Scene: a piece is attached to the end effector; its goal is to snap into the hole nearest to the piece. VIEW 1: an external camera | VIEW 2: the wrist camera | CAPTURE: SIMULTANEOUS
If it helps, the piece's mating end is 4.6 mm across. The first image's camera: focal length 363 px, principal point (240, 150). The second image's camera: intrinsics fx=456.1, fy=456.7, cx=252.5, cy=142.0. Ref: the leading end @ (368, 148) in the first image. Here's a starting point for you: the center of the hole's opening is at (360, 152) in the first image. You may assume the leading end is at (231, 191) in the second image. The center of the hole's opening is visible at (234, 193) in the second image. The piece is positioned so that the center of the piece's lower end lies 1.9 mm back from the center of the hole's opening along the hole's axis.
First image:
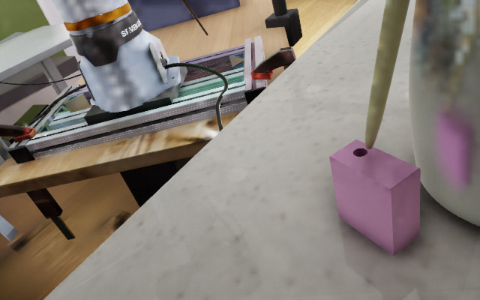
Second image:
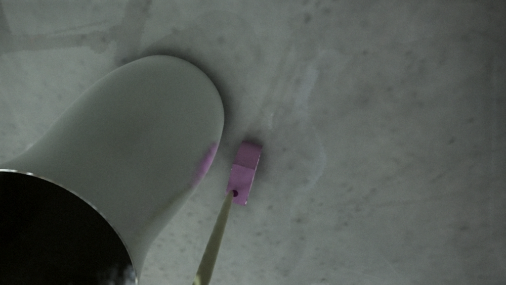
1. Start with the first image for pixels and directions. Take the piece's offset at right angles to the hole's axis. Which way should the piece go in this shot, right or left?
It should go left.

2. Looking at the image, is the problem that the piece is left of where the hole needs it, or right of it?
It's right of it.

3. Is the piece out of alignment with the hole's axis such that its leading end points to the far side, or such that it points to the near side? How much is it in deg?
13.6° to the far side

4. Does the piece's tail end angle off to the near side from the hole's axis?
yes

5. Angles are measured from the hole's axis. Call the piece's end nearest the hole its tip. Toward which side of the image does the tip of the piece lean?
Left

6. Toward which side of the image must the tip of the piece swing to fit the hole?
Right
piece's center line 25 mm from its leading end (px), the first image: (378, 98)
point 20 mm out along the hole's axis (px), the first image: (355, 107)
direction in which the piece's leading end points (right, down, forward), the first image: [0.14, 0.64, 0.75]
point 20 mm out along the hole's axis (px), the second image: (227, 210)
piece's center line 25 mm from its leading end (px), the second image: (227, 203)
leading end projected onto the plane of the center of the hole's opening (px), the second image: (231, 189)
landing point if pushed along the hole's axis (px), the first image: (368, 151)

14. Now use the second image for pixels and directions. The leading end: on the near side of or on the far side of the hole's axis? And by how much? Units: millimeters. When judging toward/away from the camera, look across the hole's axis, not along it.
2 mm to the near side

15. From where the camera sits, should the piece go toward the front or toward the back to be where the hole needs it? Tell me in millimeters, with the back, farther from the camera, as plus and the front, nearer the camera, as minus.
+2 mm
